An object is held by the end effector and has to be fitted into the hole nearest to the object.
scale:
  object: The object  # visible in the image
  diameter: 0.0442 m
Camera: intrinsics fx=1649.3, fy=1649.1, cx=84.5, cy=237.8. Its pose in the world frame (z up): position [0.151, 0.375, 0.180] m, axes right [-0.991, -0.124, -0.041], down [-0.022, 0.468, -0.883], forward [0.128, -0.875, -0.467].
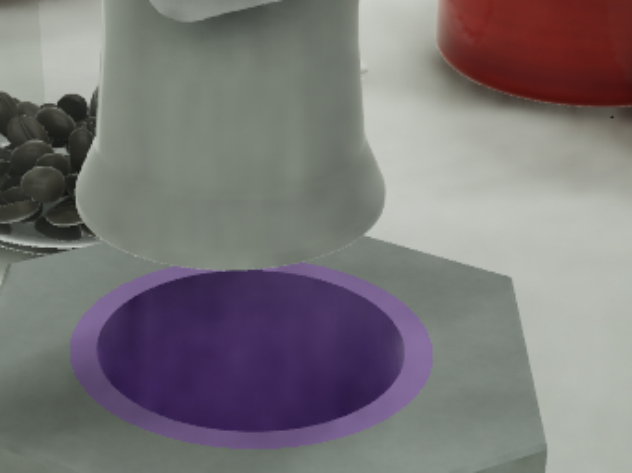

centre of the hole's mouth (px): [249, 344]
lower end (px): [229, 200]
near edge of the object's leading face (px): [228, 273]
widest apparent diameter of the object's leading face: 308 px
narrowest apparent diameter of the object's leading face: 136 px
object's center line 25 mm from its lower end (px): [229, 36]
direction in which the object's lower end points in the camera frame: [0.04, 0.89, 0.46]
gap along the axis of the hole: 0.0239 m
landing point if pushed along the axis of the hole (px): [229, 341]
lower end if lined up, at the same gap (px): [250, 202]
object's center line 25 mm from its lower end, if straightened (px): [229, 37]
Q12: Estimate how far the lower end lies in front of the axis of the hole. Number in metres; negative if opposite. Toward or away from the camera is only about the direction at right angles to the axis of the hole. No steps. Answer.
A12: -0.0007
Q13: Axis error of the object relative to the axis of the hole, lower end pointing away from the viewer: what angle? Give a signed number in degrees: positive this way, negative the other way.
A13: 0
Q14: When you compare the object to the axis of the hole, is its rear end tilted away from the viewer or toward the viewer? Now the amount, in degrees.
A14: 0°
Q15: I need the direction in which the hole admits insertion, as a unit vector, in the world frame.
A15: [0.00, 0.00, -1.00]
